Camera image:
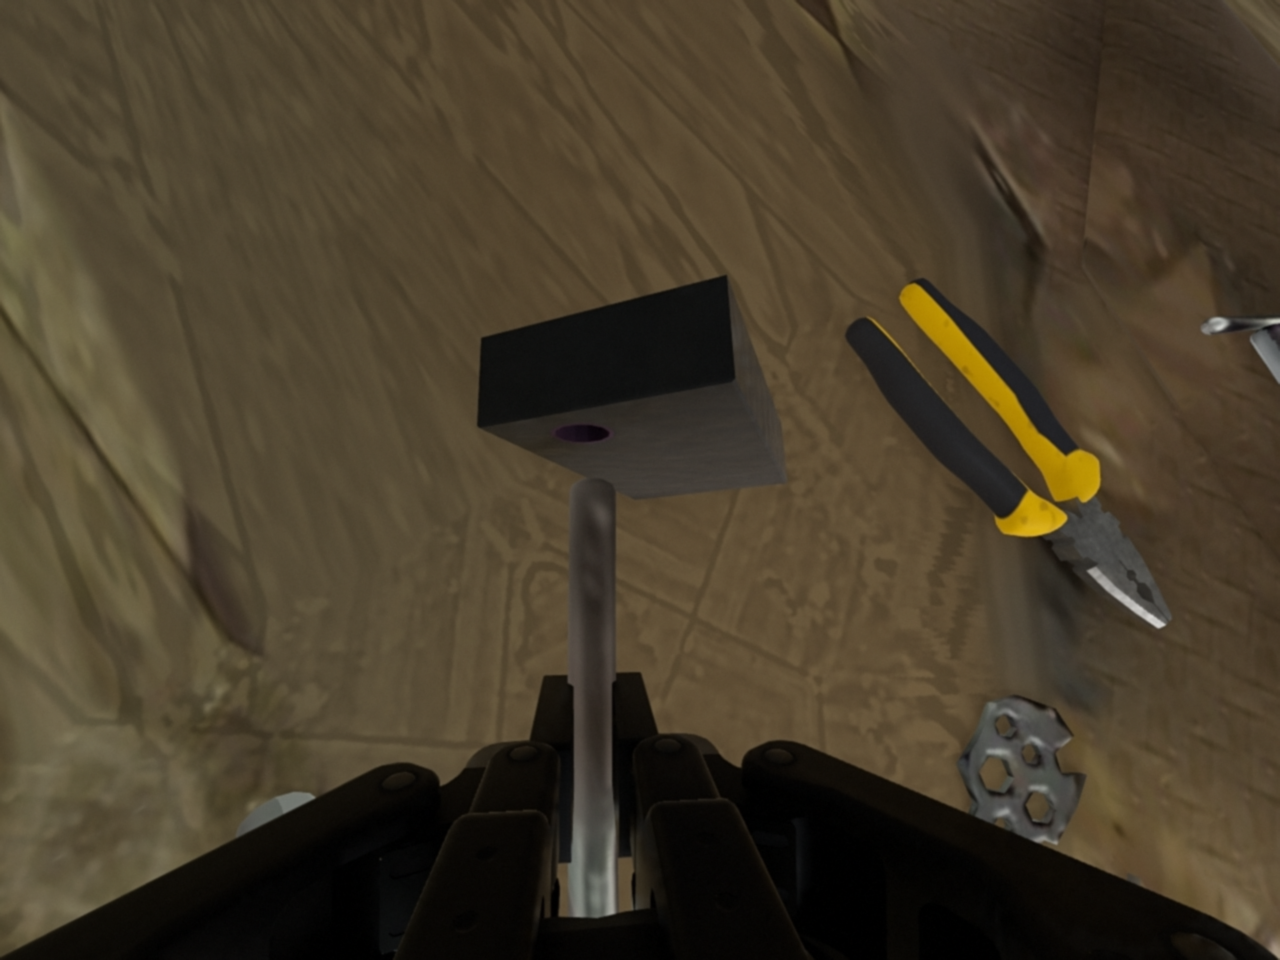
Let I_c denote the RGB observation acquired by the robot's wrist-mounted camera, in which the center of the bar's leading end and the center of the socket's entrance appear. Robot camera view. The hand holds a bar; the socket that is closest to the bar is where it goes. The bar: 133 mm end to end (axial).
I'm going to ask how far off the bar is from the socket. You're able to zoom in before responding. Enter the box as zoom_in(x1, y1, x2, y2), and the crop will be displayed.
zoom_in(440, 350, 760, 670)
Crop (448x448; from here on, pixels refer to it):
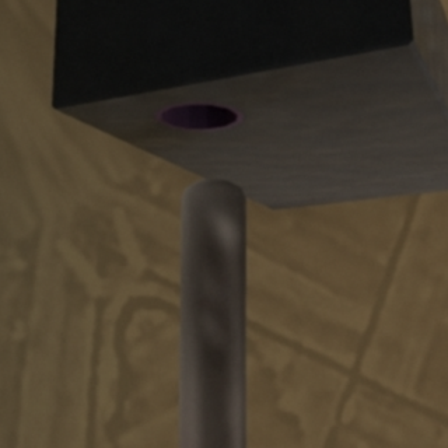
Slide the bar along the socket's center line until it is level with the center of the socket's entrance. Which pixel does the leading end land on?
(212, 121)
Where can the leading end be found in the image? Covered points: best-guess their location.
(213, 178)
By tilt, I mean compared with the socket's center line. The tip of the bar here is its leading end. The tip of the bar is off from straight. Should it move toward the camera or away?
away
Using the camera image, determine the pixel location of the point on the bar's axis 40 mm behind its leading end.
(214, 399)
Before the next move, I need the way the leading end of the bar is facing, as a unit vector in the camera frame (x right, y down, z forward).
[-0.02, -0.99, 0.12]
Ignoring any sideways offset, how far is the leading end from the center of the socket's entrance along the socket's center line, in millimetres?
11.1 mm
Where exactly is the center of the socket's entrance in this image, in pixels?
(199, 117)
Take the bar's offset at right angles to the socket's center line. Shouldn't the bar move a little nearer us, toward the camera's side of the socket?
Yes
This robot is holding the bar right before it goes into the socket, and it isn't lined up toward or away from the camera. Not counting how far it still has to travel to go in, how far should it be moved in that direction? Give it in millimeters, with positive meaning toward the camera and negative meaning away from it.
+2.6 mm
